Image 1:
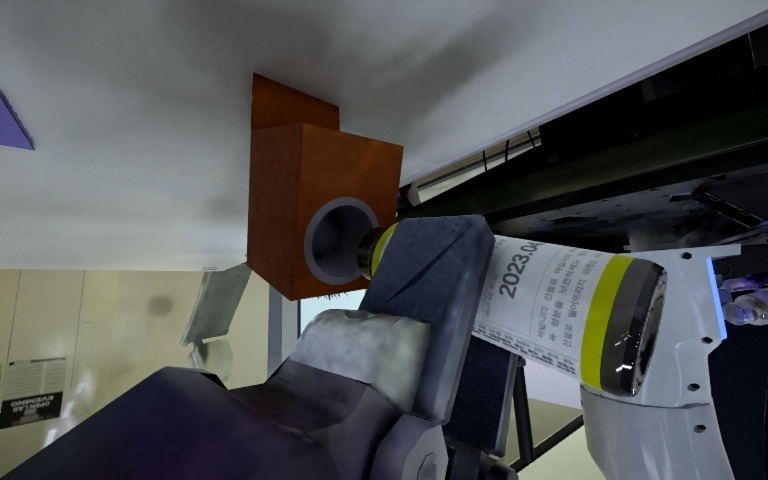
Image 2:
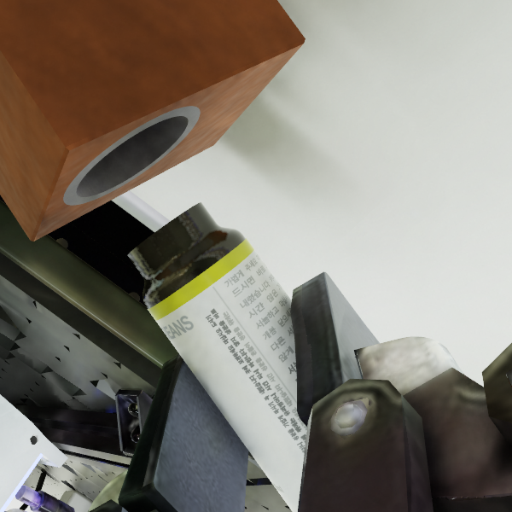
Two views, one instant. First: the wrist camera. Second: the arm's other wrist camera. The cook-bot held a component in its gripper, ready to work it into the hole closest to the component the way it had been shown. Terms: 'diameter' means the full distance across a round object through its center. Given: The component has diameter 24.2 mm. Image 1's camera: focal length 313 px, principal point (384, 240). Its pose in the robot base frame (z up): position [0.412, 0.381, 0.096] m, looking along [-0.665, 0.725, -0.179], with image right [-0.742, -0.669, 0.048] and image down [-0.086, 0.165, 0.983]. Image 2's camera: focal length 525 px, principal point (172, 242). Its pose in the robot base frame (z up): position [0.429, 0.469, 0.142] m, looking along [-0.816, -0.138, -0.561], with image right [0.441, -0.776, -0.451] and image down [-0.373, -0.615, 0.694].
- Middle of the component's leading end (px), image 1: (379, 253)
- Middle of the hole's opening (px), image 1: (345, 241)
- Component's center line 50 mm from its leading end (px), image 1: (531, 297)
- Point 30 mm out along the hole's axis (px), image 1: (402, 263)
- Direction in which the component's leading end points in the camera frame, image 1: [-0.66, -0.16, 0.73]
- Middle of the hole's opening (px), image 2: (133, 158)
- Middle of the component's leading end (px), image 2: (164, 229)
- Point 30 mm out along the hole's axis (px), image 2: (219, 284)
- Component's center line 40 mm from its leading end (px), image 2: (282, 392)
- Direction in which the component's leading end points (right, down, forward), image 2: [-0.59, -0.81, 0.03]
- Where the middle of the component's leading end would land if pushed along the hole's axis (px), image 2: (123, 169)
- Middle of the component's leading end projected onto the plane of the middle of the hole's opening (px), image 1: (353, 244)
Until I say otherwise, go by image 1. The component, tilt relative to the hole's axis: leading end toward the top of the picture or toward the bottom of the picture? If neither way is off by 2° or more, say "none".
Down
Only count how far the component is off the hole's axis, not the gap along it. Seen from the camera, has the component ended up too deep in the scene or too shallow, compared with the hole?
Too deep
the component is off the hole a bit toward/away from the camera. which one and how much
away, 4.0 mm
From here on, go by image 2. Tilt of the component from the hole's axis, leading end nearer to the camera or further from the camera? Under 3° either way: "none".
none
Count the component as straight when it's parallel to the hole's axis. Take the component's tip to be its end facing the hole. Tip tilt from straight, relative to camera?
2° toward the camera.
